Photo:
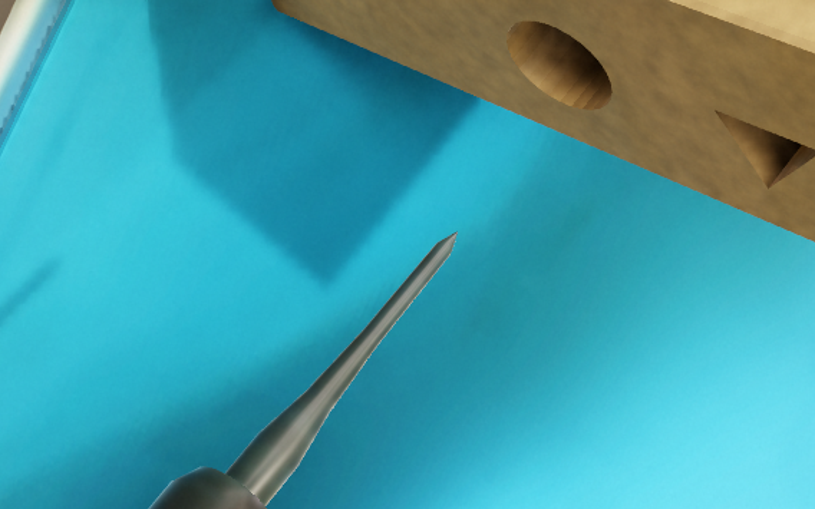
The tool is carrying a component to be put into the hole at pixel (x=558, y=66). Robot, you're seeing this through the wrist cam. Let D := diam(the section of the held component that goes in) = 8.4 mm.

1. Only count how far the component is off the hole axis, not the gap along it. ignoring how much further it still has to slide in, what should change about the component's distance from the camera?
make it farther
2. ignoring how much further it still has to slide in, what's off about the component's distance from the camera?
it's too close
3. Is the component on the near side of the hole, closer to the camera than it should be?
Yes
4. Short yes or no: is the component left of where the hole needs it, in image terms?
No
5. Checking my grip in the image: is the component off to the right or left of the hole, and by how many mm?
Right, 1.9 mm
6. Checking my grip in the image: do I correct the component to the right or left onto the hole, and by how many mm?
Left, 1.9 mm
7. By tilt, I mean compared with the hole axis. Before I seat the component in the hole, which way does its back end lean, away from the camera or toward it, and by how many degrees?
Toward the camera, by 10.4 degrees.
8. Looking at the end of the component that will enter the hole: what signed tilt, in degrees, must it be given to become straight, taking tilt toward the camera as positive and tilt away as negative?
10.4°
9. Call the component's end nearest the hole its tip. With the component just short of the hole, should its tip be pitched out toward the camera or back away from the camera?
Out toward the camera
